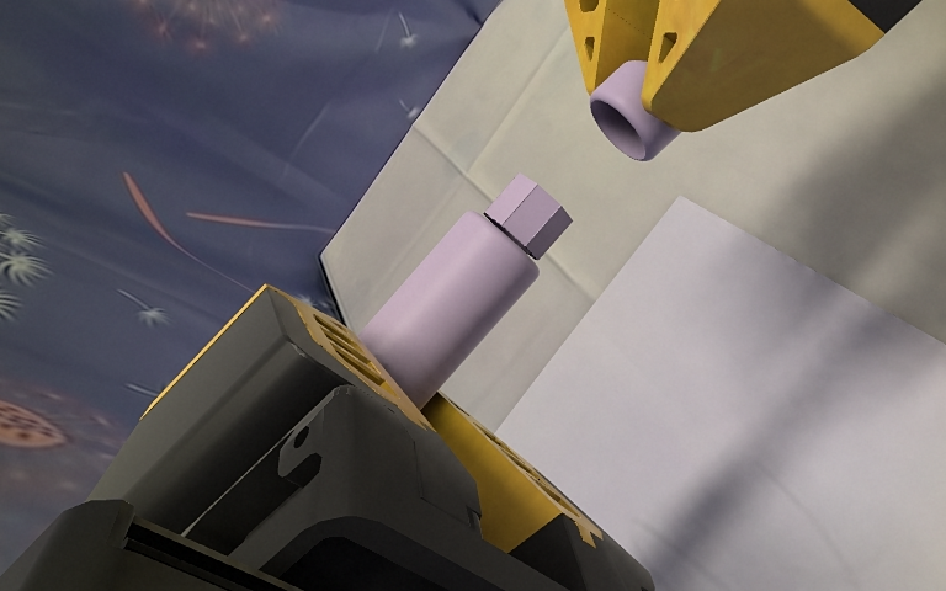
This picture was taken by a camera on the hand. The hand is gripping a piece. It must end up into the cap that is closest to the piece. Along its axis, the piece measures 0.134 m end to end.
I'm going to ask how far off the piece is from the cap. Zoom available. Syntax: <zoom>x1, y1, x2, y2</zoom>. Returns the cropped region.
<zoom>330, 10, 770, 450</zoom>
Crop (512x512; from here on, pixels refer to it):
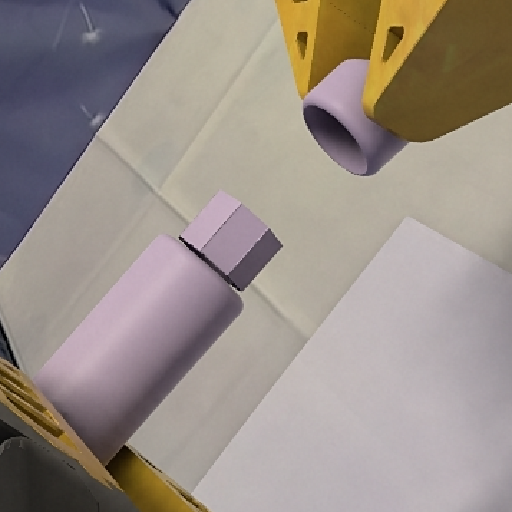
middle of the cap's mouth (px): (335, 140)
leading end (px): (249, 219)
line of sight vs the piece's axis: 81°
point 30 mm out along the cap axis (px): (228, 239)
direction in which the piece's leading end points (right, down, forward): [0.66, -0.75, -0.04]
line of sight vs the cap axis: 71°
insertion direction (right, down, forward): [0.74, -0.68, -0.01]
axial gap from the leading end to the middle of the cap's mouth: 26.2 mm
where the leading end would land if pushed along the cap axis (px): (351, 124)
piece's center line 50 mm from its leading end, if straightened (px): (55, 397)
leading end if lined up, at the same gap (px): (241, 226)
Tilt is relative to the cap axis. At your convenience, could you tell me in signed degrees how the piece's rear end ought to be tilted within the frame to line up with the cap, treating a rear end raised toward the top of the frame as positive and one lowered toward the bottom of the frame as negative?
+6°
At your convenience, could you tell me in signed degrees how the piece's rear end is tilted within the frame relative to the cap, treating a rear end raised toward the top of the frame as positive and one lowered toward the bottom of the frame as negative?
-6°
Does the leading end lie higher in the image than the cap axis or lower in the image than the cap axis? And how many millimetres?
0.0 mm
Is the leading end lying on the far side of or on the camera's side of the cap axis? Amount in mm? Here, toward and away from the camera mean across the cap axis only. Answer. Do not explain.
camera's side, 12.2 mm
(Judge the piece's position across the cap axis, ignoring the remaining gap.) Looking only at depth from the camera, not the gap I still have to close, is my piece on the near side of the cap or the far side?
It's on the near side.
